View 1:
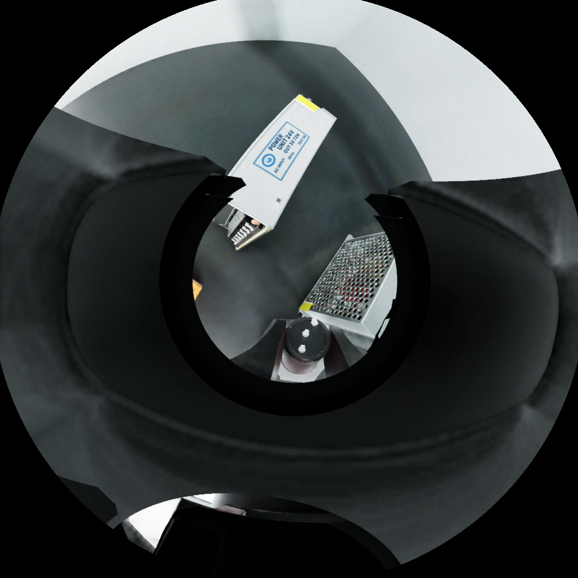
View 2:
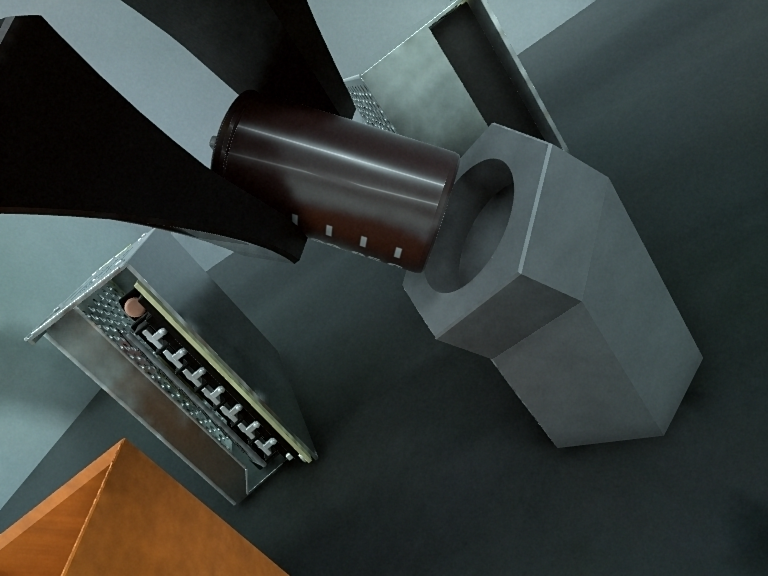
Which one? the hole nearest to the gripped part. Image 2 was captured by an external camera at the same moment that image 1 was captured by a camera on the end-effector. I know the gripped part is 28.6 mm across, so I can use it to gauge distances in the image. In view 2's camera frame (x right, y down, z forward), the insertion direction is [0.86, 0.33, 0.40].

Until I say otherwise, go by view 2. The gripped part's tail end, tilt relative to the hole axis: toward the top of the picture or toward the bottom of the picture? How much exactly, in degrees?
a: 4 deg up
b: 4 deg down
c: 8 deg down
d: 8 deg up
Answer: c
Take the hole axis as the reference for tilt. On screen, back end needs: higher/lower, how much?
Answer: Higher, 8°
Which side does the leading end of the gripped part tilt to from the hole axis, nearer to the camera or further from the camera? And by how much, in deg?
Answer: Nearer, 25 deg
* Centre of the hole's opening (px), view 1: x=299, y=355
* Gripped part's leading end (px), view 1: x=299, y=357
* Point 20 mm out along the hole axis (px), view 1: x=300, y=360
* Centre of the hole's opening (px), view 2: x=464, y=225
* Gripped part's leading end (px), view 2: x=442, y=215
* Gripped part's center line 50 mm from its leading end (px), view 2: x=236, y=150
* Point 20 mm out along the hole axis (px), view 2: x=391, y=191
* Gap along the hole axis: 6.5 mm
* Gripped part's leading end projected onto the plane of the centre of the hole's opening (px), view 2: x=464, y=226
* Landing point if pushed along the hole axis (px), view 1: x=299, y=356
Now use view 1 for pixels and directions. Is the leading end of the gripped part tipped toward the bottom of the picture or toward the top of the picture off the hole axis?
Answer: Down
